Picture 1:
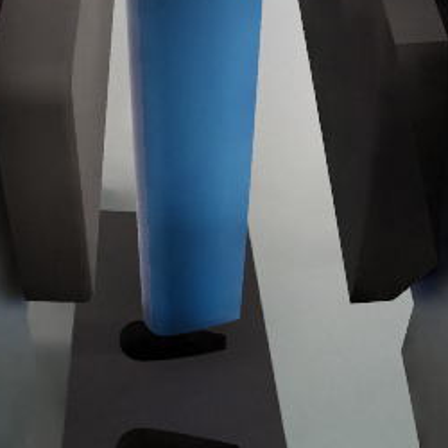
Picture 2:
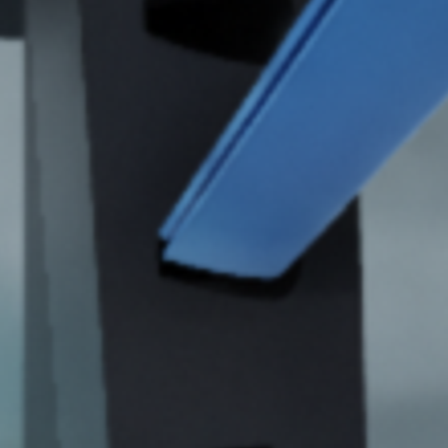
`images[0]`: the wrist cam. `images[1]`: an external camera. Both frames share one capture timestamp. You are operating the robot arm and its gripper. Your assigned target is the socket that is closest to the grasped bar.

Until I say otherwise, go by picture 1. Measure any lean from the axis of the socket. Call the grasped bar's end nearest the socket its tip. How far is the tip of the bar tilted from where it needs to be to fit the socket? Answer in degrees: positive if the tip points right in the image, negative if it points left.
+2°

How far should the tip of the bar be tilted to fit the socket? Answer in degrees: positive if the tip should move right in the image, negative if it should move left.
-2°

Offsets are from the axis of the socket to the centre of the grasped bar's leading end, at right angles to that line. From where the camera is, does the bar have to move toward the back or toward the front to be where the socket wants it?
back

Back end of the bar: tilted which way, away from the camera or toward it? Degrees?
Toward the camera, 22°

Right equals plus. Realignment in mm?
-2.2 mm

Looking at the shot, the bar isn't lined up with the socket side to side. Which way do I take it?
Left
